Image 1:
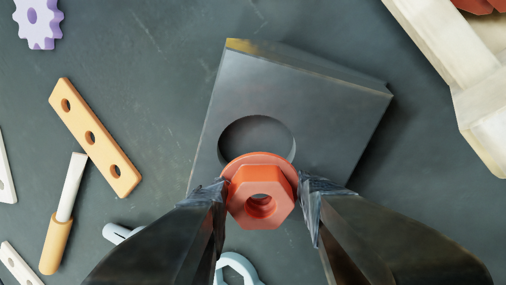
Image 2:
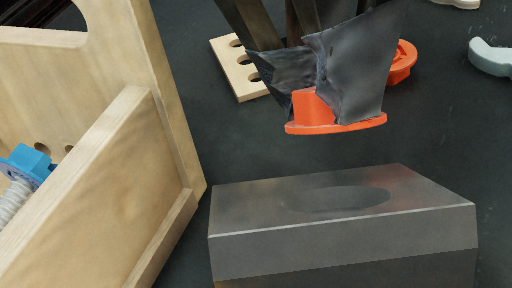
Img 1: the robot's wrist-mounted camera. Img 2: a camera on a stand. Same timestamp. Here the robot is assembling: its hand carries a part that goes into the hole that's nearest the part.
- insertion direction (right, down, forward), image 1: [-0.04, -0.51, 0.86]
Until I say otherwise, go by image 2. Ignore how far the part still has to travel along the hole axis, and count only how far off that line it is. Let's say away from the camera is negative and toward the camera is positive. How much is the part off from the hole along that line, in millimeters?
-1.1 mm
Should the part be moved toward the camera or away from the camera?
toward the camera
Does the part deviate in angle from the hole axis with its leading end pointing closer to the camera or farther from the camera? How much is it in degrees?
0.7° farther
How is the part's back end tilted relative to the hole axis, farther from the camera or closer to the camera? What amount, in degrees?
0.7° closer
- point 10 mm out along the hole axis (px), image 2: [333, 169]
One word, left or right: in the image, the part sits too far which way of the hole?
right
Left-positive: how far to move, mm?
2.2 mm
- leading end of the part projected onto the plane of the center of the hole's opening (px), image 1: [256, 154]
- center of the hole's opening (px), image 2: [336, 198]
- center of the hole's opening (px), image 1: [256, 150]
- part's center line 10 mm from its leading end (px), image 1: [259, 200]
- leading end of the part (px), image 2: [335, 126]
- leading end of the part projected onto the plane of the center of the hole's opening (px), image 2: [342, 197]
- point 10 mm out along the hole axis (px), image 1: [257, 162]
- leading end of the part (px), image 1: [258, 185]
